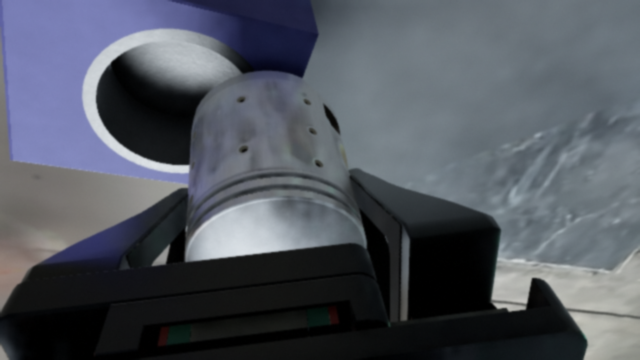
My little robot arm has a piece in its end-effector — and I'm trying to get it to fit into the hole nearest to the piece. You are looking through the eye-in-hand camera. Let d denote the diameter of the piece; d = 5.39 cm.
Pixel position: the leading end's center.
(265, 132)
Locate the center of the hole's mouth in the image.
(178, 109)
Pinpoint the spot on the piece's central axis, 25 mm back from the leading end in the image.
(270, 179)
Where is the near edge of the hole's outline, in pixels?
(172, 40)
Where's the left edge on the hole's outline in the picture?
(96, 107)
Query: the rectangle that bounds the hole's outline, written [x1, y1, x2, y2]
[96, 40, 255, 165]
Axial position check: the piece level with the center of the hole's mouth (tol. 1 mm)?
No
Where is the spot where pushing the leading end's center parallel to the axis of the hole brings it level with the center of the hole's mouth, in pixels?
(265, 127)
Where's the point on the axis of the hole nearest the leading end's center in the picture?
(177, 114)
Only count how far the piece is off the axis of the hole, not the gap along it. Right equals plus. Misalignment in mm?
31.5 mm
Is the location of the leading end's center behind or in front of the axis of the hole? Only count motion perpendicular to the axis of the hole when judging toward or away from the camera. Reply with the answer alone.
Behind
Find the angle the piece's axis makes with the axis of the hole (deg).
0.3
